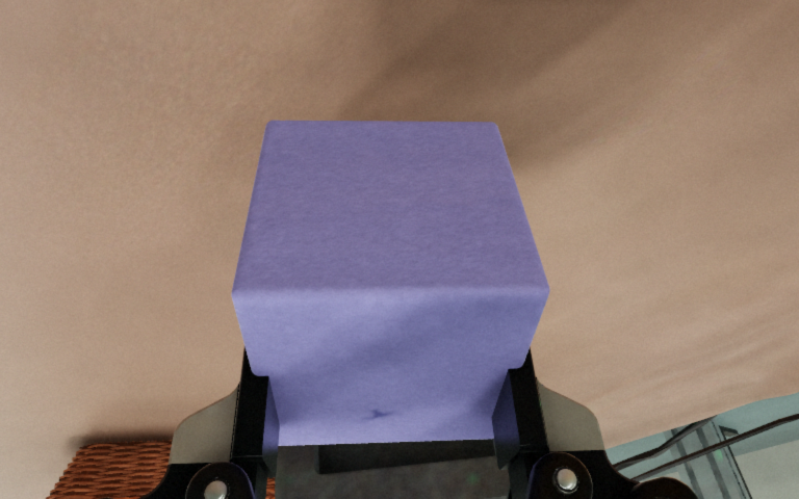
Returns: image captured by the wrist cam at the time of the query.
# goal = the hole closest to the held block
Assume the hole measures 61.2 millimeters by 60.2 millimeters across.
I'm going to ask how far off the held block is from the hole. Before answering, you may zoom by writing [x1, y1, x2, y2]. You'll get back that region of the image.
[180, 39, 640, 499]
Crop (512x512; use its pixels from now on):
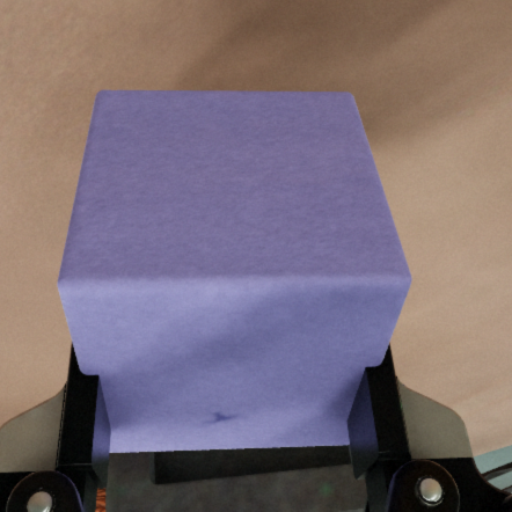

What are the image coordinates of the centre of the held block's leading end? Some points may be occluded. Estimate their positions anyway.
(224, 347)

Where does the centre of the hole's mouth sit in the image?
(248, 371)

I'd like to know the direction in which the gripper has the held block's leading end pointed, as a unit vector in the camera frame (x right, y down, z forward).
[-0.04, 0.70, 0.71]

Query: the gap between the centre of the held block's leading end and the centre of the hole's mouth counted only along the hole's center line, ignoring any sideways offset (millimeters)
24.3

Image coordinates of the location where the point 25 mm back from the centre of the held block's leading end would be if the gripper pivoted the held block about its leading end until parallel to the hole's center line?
(226, 304)

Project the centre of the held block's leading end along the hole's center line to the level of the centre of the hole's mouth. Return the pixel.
(223, 379)

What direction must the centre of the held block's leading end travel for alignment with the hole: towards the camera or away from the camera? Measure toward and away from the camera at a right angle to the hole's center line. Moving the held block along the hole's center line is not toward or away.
away

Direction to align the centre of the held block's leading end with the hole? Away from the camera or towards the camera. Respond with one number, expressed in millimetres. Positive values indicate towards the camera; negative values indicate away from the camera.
-3.2

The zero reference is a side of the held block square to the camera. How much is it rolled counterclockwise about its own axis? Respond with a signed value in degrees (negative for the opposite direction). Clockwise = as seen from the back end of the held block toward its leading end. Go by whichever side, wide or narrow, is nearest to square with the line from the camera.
4

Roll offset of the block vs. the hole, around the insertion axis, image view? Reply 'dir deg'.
cw 4

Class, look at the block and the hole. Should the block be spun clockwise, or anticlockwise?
anticlockwise

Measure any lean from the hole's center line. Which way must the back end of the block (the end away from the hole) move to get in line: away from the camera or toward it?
Toward it
